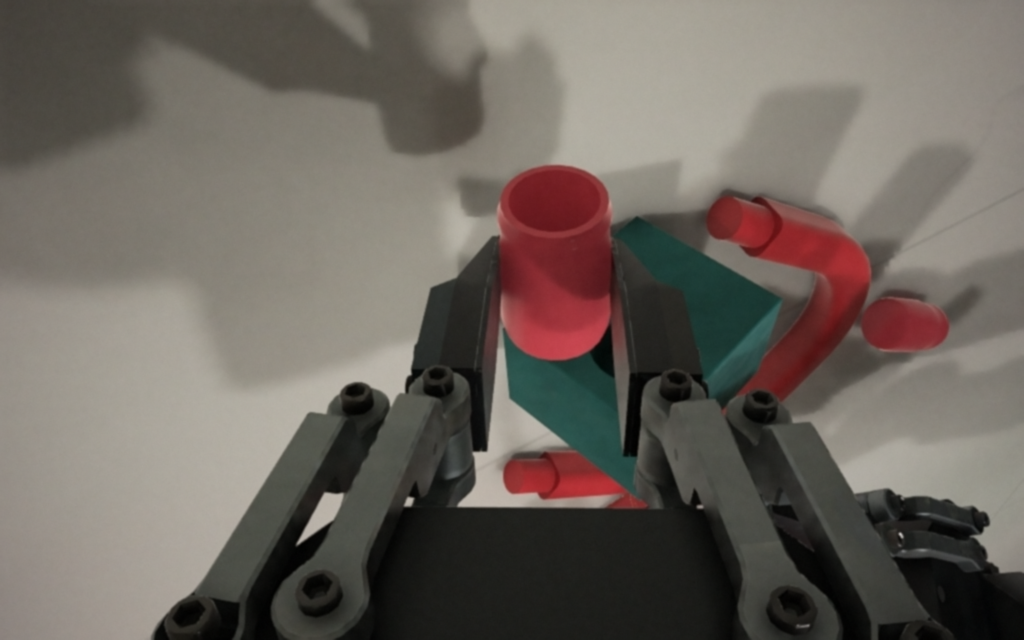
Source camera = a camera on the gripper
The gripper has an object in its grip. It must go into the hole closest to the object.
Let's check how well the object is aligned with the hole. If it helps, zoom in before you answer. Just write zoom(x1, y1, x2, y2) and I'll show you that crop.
zoom(260, 80, 720, 540)
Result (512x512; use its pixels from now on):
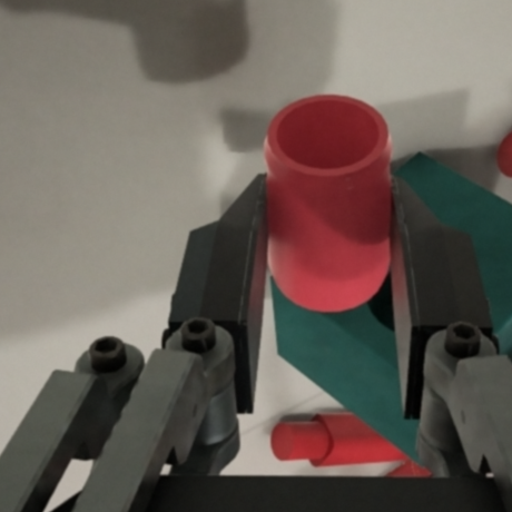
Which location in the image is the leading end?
[329, 270]
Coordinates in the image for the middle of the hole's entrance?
[418, 294]
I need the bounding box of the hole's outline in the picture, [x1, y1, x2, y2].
[365, 253, 471, 337]
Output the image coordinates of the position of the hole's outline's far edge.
[419, 253]
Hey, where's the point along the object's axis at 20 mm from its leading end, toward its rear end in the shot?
[328, 211]
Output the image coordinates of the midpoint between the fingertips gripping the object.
[329, 185]
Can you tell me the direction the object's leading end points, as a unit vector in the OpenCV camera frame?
[0.05, 0.64, 0.77]
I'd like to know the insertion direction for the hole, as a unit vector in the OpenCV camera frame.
[0.05, 0.63, 0.78]
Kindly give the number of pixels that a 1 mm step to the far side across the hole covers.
2.9
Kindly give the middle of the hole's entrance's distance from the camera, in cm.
23.6 cm
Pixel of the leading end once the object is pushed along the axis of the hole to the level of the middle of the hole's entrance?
[330, 349]
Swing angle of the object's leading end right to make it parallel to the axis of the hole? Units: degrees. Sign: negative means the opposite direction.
0
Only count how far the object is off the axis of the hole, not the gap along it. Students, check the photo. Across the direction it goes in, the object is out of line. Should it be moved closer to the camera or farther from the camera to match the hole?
Farther
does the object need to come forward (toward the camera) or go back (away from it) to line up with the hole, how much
back, 20 mm
